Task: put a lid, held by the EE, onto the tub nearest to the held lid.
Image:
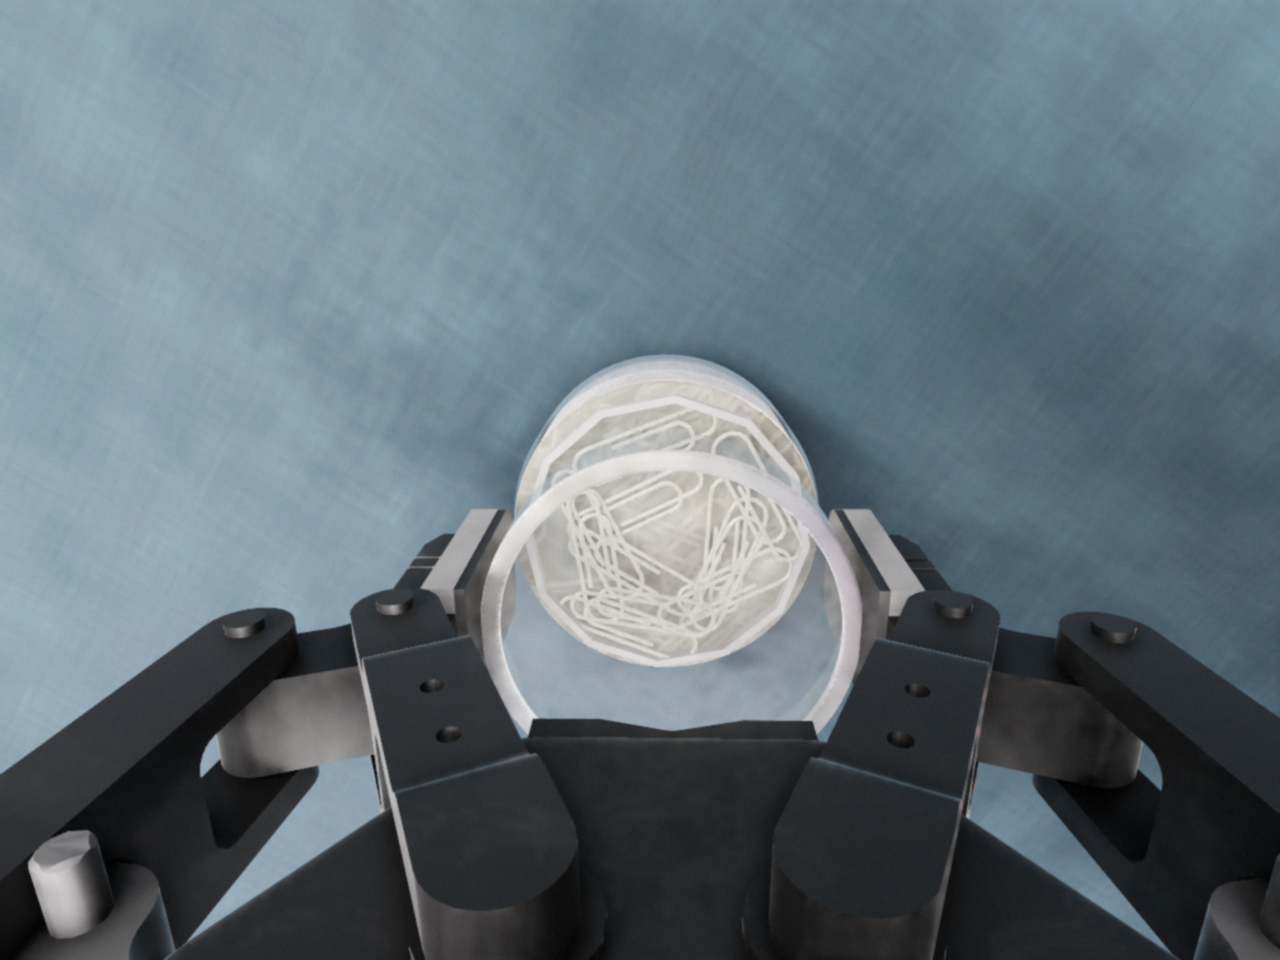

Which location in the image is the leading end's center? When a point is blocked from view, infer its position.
(669, 601)
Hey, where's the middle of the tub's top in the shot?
(666, 538)
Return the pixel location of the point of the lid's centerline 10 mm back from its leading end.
(670, 629)
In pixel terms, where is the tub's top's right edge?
(811, 535)
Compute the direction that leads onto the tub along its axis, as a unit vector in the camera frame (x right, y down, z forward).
[0.02, -0.28, 0.96]
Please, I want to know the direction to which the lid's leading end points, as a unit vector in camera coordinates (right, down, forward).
[0.03, -0.31, 0.95]
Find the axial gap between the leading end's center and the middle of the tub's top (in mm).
15.0 mm
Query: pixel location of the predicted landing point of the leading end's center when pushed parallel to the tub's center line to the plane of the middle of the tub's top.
(668, 568)
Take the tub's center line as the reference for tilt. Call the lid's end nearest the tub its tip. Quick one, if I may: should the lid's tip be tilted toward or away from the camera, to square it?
Away
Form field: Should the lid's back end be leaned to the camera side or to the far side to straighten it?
The back end should be leaned 2° to the camera side.
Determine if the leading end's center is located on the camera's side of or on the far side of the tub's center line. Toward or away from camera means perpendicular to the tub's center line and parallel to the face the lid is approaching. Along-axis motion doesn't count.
Far side
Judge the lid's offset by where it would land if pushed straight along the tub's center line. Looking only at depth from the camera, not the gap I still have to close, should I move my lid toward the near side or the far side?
Toward the near side.
